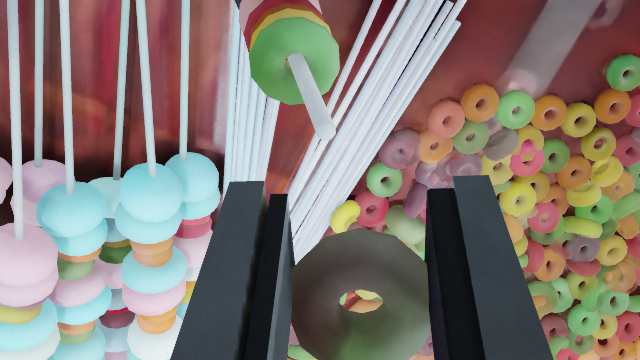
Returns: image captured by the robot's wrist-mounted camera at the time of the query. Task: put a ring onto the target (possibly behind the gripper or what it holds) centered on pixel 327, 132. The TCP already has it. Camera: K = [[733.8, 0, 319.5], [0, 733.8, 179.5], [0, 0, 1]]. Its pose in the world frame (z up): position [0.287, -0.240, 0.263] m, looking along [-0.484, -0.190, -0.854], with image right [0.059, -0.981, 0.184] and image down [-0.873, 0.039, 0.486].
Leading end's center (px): [361, 285]
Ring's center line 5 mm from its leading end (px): [361, 306]
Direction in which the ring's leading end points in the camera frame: [0.05, -0.37, 0.93]
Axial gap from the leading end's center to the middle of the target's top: 34.0 mm
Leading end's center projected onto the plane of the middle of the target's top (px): [313, 159]

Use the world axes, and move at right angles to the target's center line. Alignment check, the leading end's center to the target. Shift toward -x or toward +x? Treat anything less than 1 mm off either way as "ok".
+x

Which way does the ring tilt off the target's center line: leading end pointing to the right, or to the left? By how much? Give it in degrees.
Right, 10°

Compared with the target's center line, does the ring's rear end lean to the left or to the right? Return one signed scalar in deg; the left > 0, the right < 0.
+10

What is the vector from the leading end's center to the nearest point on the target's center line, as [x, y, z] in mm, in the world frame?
[4.8, -2.1, 0.0]

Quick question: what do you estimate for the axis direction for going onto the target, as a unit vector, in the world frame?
[0.00, 0.00, -1.00]

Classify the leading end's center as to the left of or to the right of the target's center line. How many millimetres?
Left, 3.8 mm

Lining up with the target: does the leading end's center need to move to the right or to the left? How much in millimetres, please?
Right, 3.8 mm

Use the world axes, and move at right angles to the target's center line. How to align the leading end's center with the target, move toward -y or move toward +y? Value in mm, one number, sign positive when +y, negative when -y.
-2.1

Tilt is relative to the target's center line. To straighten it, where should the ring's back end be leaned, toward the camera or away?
It should be leaned away from the camera.

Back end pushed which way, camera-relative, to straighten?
Away from the camera.

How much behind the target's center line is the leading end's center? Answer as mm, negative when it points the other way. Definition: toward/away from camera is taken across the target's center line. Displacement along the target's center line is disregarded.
+3.6

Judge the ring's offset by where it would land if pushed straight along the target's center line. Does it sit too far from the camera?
Yes.
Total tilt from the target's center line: 16°
